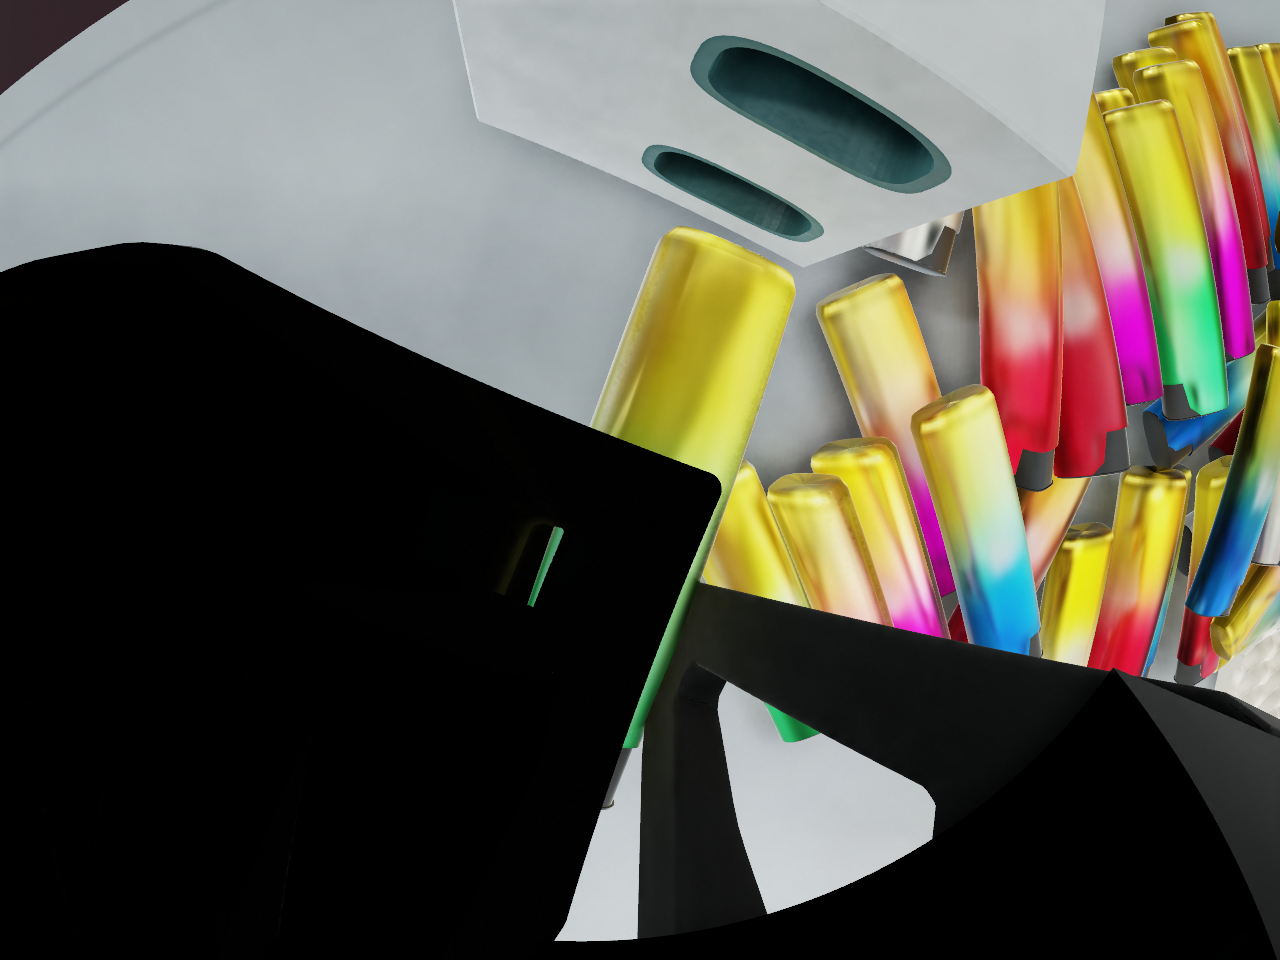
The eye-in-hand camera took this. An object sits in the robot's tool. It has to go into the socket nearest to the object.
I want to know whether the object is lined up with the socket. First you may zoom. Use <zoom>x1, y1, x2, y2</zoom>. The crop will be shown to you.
<zoom>390, 40, 920, 570</zoom>
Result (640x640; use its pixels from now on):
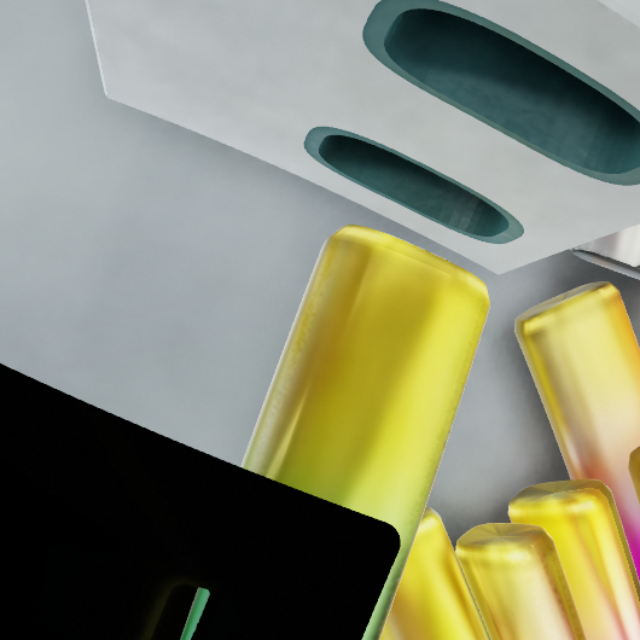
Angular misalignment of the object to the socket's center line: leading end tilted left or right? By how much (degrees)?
Left, 4°
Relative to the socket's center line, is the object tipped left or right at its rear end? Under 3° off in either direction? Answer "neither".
Right
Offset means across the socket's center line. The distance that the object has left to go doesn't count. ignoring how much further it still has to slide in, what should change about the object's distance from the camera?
make it closer
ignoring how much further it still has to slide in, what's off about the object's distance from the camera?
it's too far
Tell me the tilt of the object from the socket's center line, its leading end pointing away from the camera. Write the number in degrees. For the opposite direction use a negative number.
+7
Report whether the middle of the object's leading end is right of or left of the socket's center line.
Right
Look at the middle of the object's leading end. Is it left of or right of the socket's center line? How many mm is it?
Right, 3.3 mm
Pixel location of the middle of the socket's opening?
[413, 187]
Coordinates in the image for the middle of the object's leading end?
[412, 258]
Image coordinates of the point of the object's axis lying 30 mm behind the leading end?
[330, 494]
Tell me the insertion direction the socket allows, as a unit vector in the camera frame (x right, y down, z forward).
[0.39, -0.92, -0.08]
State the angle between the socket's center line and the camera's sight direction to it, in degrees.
69°
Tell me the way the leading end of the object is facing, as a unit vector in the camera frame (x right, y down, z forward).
[0.33, -0.94, 0.04]
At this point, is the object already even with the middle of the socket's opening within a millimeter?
No
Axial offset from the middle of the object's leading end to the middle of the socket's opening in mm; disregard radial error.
8.0 mm
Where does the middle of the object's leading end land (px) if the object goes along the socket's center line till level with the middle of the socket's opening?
[437, 201]
